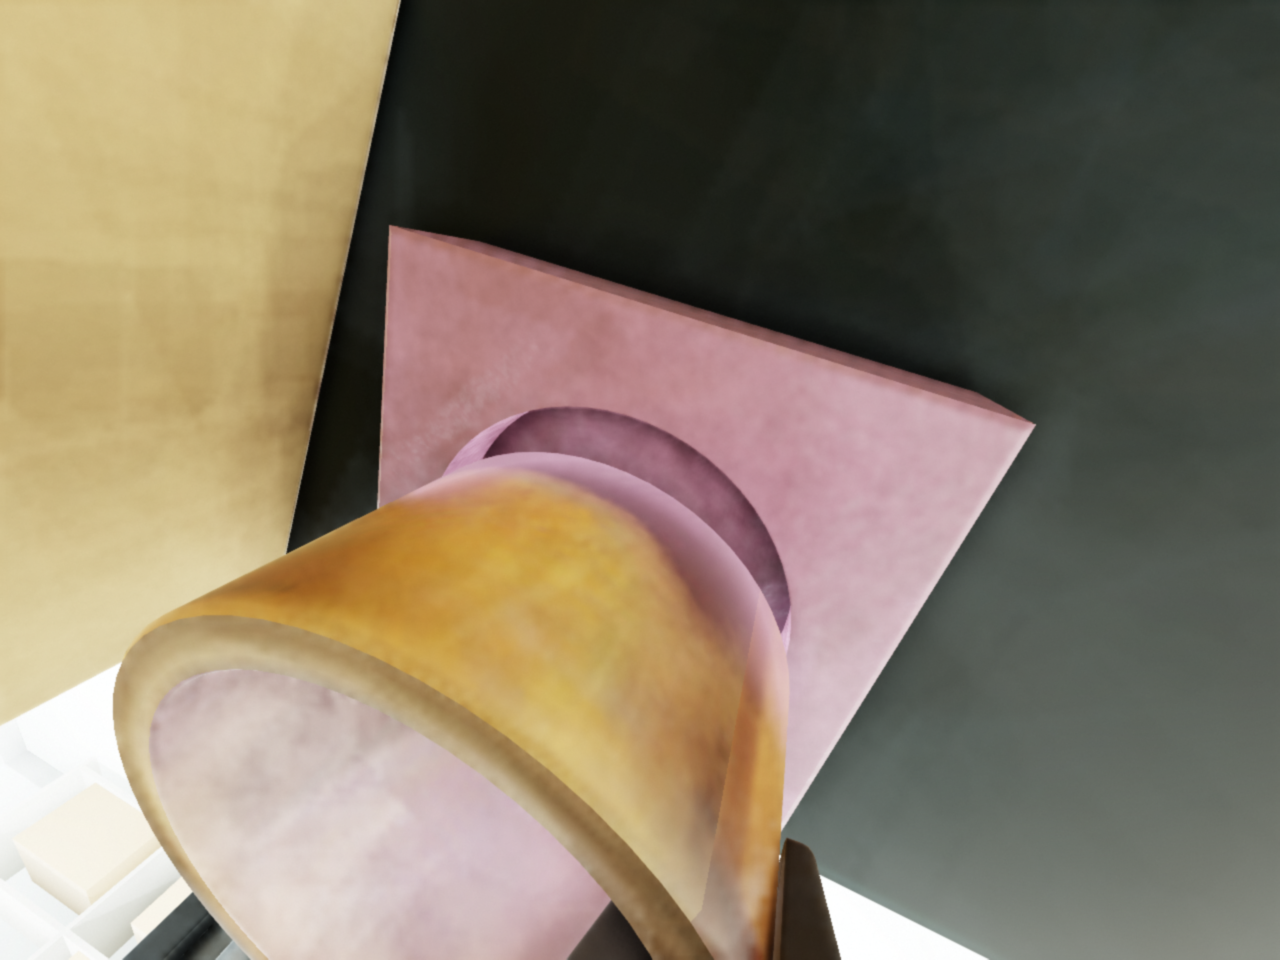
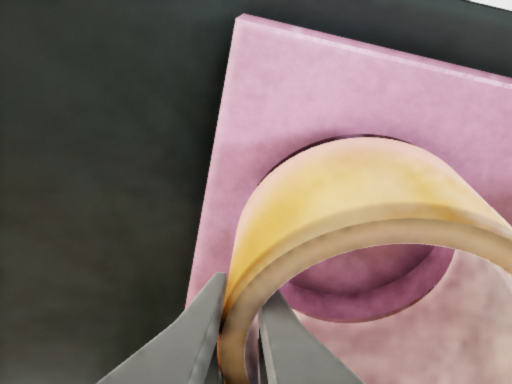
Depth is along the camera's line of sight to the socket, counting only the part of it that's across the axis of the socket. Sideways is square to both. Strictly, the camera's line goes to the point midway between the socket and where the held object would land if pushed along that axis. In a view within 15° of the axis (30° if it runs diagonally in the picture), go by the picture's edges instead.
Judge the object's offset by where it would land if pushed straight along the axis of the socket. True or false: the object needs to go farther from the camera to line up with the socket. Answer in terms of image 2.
True

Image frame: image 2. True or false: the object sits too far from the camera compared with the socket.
False

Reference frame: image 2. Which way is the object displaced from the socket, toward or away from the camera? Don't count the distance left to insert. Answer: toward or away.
toward
